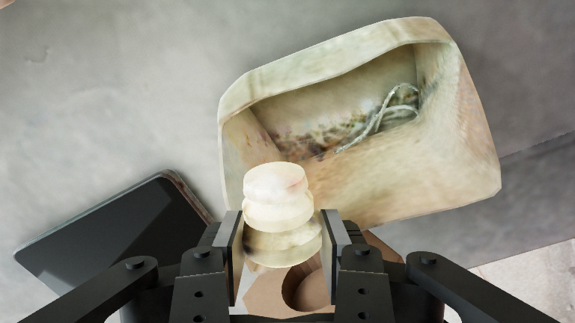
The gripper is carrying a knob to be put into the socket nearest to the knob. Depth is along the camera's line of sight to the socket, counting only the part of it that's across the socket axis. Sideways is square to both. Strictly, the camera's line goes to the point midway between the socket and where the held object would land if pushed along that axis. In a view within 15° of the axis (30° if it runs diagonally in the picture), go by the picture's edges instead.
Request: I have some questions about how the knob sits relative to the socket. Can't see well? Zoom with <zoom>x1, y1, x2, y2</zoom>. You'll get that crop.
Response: <zoom>140, 33, 430, 323</zoom>
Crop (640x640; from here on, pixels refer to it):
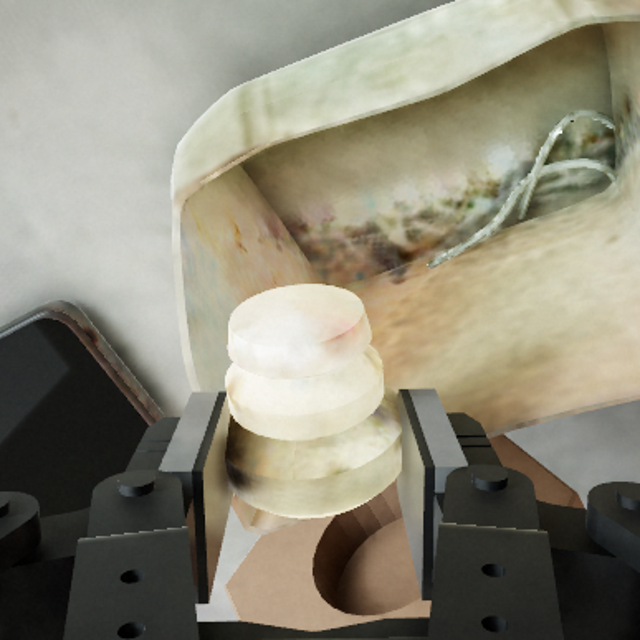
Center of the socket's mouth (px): (387, 541)
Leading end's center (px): (316, 470)
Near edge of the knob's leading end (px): (343, 518)
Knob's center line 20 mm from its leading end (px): (305, 383)
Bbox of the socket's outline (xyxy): [312, 477, 466, 615]
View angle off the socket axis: 47°
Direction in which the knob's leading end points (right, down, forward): [0.10, 0.90, 0.42]
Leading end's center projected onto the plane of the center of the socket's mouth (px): (408, 610)
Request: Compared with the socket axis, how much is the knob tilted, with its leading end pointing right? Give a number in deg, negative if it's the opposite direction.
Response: -21
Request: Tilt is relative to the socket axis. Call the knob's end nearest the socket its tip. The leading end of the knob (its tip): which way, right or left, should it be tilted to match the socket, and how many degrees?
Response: Right, 21°
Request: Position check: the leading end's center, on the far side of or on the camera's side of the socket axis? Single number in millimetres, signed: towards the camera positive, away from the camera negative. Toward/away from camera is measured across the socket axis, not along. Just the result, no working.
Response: 21.3
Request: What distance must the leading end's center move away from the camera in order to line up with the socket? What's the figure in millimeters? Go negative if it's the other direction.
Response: 21.3
